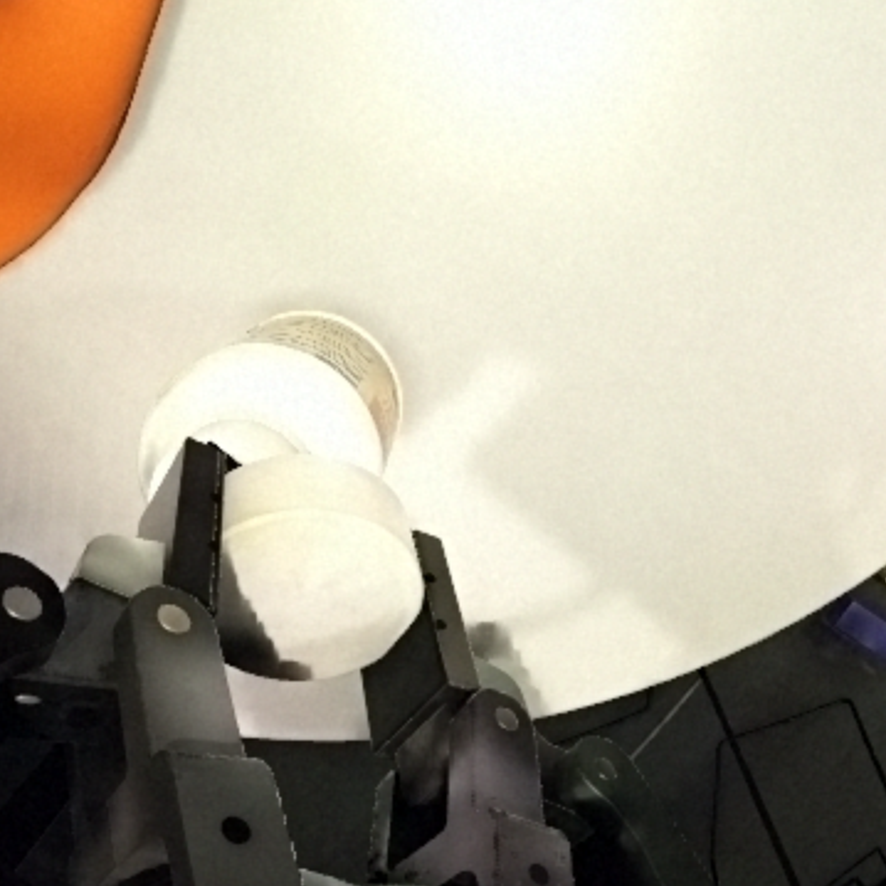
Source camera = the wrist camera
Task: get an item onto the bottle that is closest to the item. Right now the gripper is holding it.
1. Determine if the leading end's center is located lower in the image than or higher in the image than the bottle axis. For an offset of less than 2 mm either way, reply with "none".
none
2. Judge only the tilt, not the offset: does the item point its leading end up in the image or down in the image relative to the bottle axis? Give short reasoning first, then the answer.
Leading end at [298, 544]
10 mm back along its center line: [301, 583]
If it were straight, that would be at [286, 568]
The difference has a component of 15.8 px down in the image
At about 5.39 px/mm, that's 15.8 / 5.39 = 2.9 mm
Its tail end leans asin(2.9 / 10) = 17° that way, so its leading end points up in the image
=> Up
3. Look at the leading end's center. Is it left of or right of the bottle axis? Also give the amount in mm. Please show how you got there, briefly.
Leading end at [298, 544], bottle at [223, 511]
Gap along the axis ≈ 12.6 mm
Pushed straight on, it lands at [311, 518]
Its miss has a component of 88.3 px right
Scale that way ≈ 5.12 px/mm
Offset = 88.3 / 5.12 = 17.2 mm
=> Right, 17.2 mm
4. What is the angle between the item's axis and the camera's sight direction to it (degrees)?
41°
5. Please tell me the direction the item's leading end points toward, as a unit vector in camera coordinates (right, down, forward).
[-0.09, -0.40, 0.91]
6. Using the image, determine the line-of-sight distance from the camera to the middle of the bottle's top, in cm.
15.8 cm
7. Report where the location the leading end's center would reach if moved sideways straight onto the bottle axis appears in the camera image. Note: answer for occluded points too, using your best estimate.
[203, 536]
